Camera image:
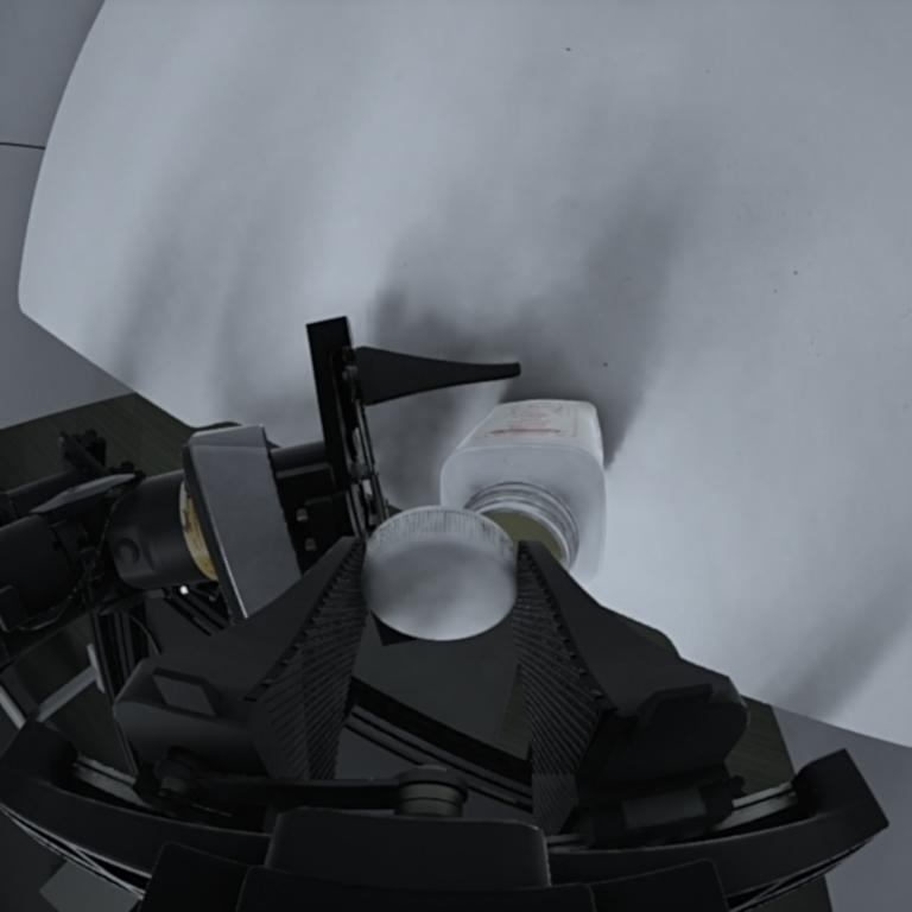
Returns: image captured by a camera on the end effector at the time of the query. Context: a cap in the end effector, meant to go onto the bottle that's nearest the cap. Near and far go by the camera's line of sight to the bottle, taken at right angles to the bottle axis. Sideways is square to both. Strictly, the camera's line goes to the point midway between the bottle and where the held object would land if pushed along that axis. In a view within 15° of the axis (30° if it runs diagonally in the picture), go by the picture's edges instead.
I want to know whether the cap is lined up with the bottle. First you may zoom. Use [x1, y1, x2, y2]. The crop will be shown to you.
[290, 350, 630, 690]
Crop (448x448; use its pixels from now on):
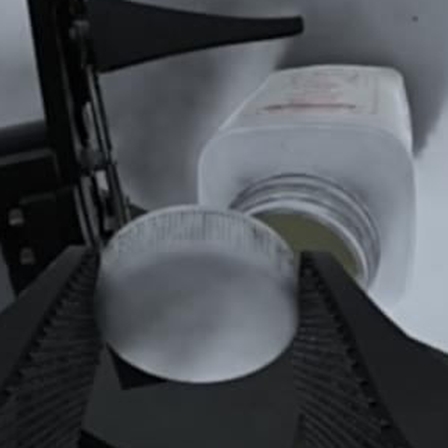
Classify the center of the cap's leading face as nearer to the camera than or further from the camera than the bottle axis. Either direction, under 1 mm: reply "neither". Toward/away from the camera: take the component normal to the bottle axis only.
neither
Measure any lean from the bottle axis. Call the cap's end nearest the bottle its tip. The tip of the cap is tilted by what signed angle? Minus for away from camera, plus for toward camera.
+9°
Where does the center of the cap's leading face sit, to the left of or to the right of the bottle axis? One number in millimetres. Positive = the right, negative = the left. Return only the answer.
-17
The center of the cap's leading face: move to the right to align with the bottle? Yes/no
Yes
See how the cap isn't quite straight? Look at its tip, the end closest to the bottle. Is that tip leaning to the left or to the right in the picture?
Left
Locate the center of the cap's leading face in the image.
(198, 282)
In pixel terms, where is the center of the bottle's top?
(287, 281)
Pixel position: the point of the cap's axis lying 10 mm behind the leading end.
(196, 319)
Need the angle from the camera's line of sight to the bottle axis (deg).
31
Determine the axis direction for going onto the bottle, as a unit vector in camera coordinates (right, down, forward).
[0.27, -0.27, 0.92]
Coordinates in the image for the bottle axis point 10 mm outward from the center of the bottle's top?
(279, 304)
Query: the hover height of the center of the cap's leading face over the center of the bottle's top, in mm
16
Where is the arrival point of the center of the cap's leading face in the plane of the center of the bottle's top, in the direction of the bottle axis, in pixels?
(220, 247)
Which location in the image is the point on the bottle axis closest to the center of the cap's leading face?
(273, 320)
